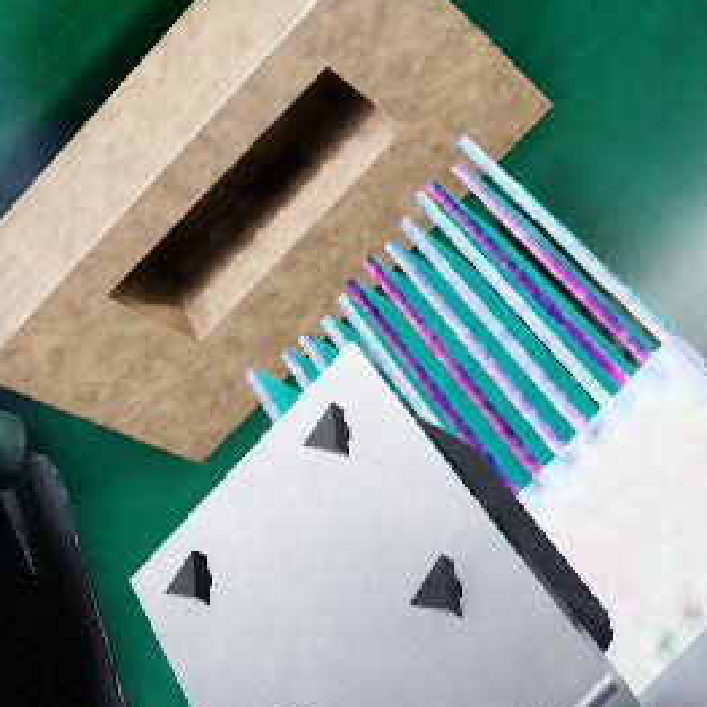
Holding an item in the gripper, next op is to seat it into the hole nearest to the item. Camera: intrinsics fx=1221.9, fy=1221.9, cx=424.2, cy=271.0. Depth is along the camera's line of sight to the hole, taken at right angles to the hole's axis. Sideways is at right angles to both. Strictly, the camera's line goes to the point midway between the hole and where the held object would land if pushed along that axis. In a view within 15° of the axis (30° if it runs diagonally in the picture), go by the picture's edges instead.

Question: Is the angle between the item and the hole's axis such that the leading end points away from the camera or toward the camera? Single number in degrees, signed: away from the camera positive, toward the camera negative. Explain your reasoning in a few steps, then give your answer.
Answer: Leading end at [388, 279]
50 mm back along its center line: [526, 450]
If it were straight, that would be at [509, 463]
The difference has a component of 1.6 px toward the camera
At about 3.42 px/mm, that's 1.6 / 3.42 = 0.5 mm
Its rear end leans asin(0.5 / 50) = 1° that way, so its leading end points away from the camera
Answer: 1
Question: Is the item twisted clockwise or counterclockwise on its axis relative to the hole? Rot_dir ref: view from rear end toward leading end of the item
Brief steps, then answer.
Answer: Across its leading end, its midline runs from [283, 392] to [496, 163]
Matched to the hole, that would run from [286, 393] to [493, 161]
So it's rolled about 2° clockwise
Answer: Clockwise
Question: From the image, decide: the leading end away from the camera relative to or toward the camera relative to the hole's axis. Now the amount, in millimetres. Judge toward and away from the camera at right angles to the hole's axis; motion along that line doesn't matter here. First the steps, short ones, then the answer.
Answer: Leading end at [388, 279], hole at [257, 211]
Gap along the axis ≈ 21.9 mm
Pushed straight in, it lands at [345, 214]
Its miss has a component of 48.5 px away from the camera
Scale that way ≈ 3.76 px/mm
Offset = 48.5 / 3.76 = 12.9 mm
Answer: Away, 12.9 mm
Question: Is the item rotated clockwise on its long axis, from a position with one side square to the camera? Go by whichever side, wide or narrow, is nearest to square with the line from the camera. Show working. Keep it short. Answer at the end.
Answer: Across its leading end, its midline runs from [283, 392] to [496, 163]
Square to the camera, that would run from [265, 379] to [510, 180]
So it's rolled about 12° counterclockwise
Answer: No
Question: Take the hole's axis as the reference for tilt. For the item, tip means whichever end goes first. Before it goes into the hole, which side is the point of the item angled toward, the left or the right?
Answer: It's angled toward the left.
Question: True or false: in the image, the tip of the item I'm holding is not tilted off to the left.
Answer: False
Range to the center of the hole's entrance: 24.1 cm
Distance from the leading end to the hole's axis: 19.4 mm
